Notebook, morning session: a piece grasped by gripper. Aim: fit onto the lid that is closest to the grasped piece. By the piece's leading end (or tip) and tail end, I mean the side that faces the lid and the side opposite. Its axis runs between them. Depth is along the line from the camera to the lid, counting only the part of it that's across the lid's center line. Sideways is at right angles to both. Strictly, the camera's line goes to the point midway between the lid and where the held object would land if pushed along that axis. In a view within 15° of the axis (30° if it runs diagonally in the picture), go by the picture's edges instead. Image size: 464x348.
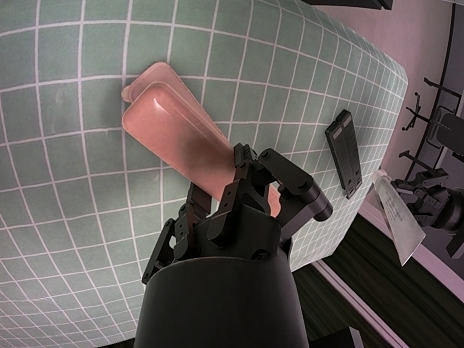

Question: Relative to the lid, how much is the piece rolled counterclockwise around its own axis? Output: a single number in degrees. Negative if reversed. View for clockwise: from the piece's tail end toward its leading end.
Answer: 8
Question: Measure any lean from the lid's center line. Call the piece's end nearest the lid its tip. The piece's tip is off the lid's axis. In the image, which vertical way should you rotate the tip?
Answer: Down
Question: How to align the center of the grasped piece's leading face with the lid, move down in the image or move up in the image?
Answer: Up
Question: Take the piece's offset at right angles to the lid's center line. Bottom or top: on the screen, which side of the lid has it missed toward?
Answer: bottom
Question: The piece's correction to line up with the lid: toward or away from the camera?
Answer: Toward
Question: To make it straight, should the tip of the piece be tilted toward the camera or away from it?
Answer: The tip should be tilted 11° toward the camera.
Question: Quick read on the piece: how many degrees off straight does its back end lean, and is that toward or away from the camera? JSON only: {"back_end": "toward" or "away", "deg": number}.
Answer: {"back_end": "toward", "deg": 11}
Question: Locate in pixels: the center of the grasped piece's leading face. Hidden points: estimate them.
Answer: x=221, y=166
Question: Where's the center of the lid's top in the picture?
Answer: x=201, y=143
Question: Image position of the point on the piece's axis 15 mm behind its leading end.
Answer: x=222, y=176
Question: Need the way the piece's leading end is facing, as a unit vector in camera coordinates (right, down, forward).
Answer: [-0.12, -0.63, 0.77]
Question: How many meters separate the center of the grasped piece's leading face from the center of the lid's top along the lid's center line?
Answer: 0.045 m
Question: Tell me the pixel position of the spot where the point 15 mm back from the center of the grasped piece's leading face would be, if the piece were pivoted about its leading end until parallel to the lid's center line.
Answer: x=229, y=174
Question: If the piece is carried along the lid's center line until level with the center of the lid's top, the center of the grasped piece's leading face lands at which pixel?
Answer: x=201, y=146
